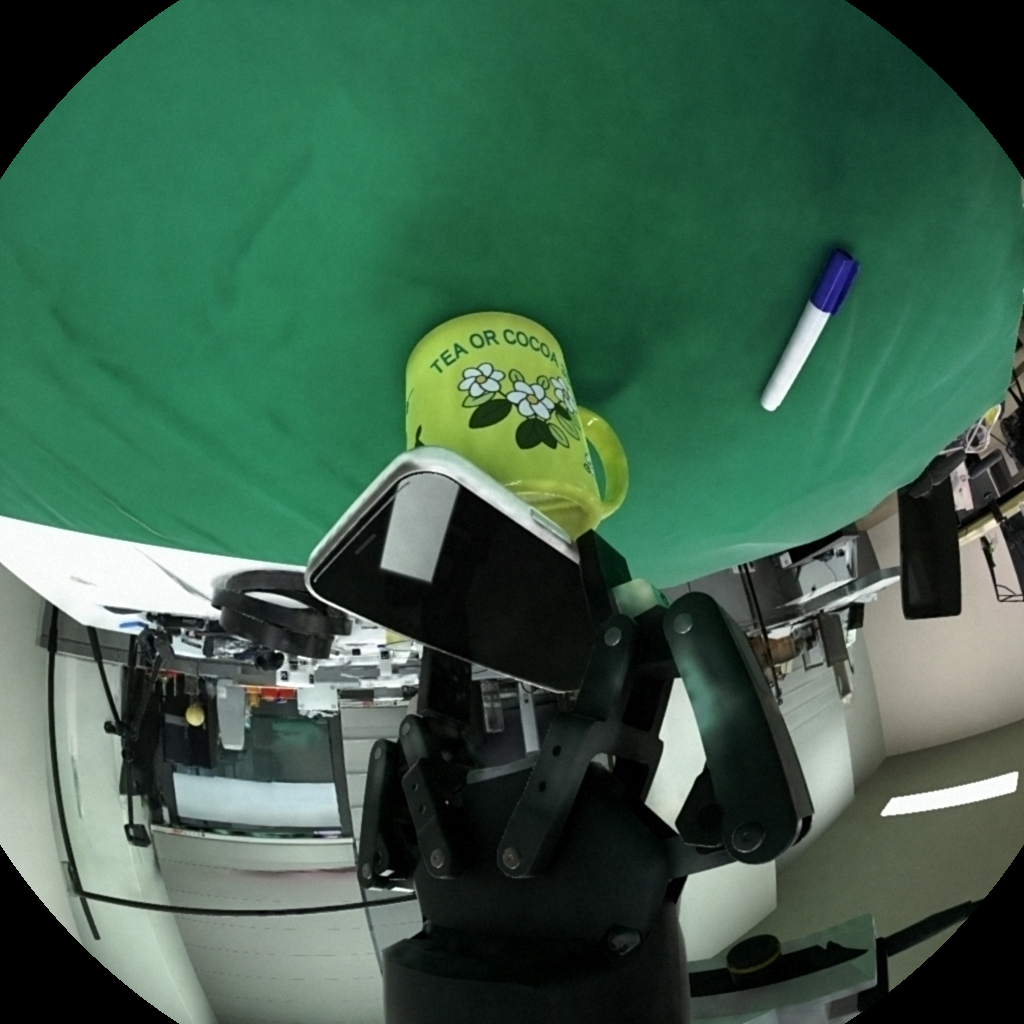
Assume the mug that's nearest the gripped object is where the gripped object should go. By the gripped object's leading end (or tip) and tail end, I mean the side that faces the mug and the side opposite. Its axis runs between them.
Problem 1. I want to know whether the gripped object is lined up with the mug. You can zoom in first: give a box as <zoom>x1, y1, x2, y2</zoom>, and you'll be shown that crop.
<zoom>320, 340, 800, 820</zoom>
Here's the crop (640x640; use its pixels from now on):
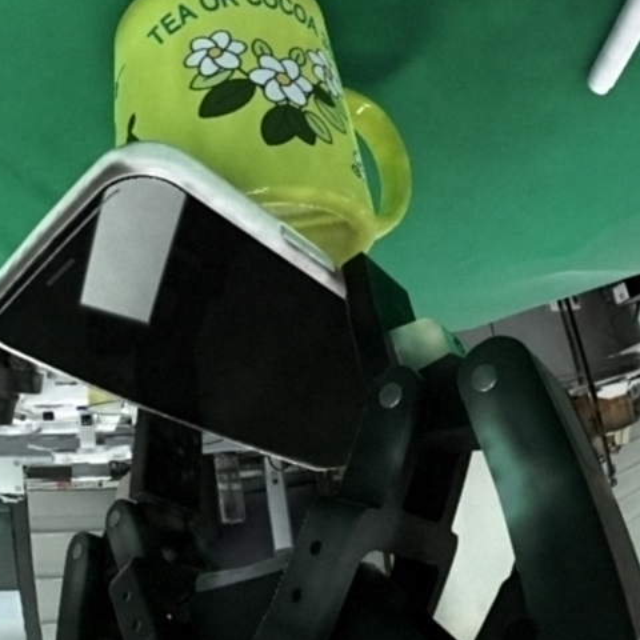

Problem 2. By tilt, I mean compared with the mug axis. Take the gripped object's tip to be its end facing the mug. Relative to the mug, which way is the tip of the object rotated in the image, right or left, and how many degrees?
Right, 1.6 degrees

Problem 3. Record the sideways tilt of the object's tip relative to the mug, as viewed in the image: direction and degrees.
Right, 1.6°

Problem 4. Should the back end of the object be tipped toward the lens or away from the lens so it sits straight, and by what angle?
Away from the lens, 20.2°

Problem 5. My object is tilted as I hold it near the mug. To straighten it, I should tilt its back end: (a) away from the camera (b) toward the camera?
a

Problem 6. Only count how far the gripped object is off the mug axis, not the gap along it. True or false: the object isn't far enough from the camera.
True

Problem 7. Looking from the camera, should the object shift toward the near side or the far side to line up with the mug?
Far side

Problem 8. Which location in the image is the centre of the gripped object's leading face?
[244, 334]

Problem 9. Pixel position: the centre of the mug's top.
[249, 259]

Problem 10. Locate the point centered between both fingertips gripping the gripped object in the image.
[260, 324]

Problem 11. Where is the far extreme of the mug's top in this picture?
[254, 301]

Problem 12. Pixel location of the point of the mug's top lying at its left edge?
[122, 275]

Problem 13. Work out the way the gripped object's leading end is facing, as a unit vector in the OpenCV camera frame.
[-0.08, -0.68, 0.72]

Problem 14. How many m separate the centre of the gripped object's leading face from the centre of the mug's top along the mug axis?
0.0282 m

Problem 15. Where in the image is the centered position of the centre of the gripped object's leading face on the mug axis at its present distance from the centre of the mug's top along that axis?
[261, 344]

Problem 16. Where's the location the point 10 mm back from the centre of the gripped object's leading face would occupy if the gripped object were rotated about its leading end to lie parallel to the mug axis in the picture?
[249, 369]

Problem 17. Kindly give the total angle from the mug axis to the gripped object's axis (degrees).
20.3
